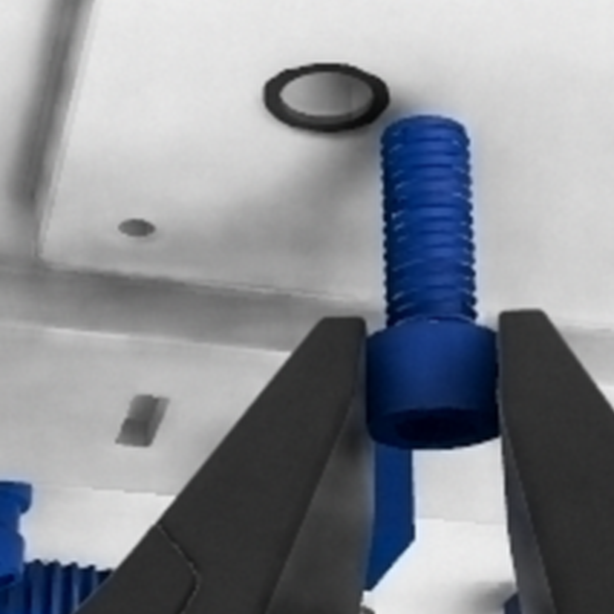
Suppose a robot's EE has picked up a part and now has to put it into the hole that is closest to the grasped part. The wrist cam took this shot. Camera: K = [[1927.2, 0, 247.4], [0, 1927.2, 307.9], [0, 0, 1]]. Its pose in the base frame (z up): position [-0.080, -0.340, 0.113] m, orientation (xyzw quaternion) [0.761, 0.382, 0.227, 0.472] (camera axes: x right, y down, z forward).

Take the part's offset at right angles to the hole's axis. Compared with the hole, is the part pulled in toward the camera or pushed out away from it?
Pulled in

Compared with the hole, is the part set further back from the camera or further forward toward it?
Further forward

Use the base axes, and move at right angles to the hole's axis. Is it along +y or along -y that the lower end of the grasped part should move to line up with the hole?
-y

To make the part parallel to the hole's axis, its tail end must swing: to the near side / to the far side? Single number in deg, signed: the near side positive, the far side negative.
6

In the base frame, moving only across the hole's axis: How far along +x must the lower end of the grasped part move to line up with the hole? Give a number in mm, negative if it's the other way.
-4.3

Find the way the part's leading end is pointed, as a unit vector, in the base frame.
[-0.09, 0.05, -0.99]

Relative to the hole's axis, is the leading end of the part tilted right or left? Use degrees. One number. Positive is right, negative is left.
0

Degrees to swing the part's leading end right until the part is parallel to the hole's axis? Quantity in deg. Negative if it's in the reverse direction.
0

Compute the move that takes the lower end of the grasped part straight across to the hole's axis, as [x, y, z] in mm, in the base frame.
[-4.3, -8.0, 0.0]

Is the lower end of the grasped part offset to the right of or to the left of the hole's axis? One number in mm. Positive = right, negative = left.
9.0

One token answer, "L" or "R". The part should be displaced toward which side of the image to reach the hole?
L
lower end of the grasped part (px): [424, 135]
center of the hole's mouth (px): [326, 98]
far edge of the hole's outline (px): [328, 123]
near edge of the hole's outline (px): [325, 71]
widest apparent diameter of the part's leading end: 89 px
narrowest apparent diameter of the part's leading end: 39 px
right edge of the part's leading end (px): [469, 133]
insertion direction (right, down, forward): [0.01, -0.89, 0.45]
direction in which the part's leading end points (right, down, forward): [0.00, -0.93, 0.36]
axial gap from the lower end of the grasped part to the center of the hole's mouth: 4.8 mm
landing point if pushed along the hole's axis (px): [423, 91]
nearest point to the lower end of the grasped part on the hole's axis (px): [326, 142]
